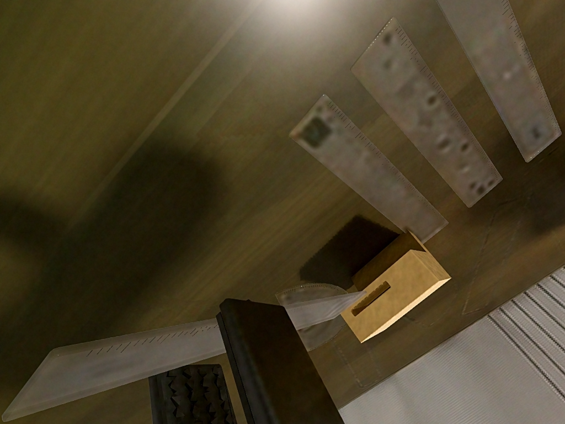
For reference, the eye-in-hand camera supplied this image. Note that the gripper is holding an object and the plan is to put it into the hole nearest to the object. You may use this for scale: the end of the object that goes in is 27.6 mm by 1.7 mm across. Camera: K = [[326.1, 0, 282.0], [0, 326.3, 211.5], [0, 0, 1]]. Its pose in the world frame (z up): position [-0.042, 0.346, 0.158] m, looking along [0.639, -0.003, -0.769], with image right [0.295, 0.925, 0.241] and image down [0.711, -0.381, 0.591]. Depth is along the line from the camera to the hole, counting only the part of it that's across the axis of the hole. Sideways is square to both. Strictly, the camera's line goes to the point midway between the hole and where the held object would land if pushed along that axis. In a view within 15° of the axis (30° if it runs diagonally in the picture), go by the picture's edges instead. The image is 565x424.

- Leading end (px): (349, 304)
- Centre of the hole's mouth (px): (370, 299)
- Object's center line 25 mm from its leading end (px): (331, 309)
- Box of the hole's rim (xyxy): [350, 280, 391, 317]
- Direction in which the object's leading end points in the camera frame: [0.57, 0.13, 0.81]
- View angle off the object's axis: 24°
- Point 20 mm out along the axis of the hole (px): (358, 302)
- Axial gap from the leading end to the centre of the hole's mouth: 14.9 mm

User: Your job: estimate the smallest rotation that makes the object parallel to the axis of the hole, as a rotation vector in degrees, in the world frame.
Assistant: [-1, 0, -1]

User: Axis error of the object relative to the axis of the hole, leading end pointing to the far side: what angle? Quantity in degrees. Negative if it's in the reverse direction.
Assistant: -1

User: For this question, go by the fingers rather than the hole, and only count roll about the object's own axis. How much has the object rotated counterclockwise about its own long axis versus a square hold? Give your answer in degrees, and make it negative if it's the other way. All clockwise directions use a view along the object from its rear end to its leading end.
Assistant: -1

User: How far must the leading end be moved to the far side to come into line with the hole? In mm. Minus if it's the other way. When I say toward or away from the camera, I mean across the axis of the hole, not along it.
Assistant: -7.6

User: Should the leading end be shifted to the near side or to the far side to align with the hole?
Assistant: Near side

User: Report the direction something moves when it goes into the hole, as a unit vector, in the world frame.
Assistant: [0.78, 0.46, -0.42]

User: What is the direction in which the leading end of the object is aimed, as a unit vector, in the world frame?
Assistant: [0.78, 0.47, -0.41]
